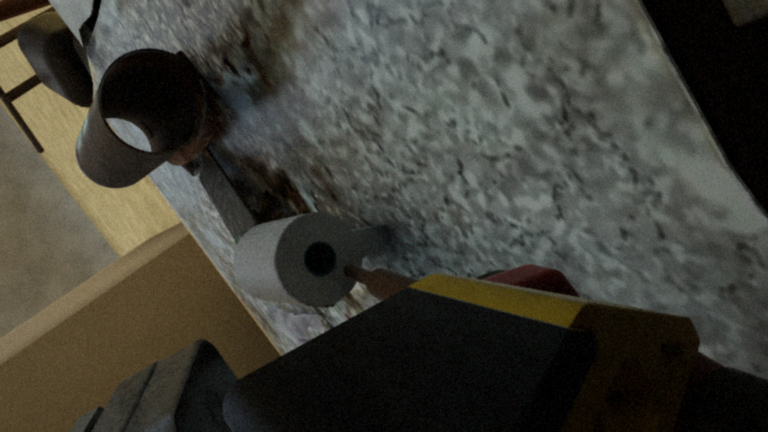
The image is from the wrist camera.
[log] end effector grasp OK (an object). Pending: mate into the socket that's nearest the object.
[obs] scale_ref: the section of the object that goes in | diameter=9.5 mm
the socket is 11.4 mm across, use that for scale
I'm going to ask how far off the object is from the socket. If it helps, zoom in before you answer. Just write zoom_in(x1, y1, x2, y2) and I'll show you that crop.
zoom_in(280, 200, 410, 330)
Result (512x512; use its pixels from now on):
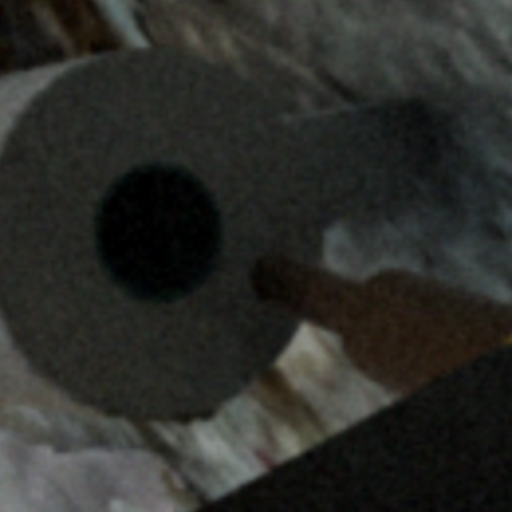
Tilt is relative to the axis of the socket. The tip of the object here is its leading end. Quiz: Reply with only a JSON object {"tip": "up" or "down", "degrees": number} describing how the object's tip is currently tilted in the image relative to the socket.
{"tip": "up", "degrees": 9}
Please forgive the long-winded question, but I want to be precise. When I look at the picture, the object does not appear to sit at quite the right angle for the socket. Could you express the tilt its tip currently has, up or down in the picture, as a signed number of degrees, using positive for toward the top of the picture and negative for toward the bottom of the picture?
+9°
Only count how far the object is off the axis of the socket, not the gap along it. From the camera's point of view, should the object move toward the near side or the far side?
Toward the near side.
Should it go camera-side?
Yes.
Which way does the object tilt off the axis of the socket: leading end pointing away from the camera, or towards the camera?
away
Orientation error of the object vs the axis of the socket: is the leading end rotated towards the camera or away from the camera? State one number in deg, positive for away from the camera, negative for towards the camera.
3
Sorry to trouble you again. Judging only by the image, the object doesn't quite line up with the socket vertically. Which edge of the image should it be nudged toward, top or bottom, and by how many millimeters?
Top, 3.5 mm
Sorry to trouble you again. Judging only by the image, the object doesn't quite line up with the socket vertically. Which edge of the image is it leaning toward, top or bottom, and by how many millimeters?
Bottom, 3.5 mm
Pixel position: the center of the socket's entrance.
(158,232)
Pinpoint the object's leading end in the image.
(248,268)
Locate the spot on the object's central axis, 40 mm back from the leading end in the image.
(437,343)
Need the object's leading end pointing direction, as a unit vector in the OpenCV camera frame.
[-0.43, -0.07, 0.90]
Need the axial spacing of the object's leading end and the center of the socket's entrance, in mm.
0.7 mm
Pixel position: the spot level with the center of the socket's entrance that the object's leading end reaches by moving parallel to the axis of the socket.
(245,268)
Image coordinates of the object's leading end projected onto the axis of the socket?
(162,232)
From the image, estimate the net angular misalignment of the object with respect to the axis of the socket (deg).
9°
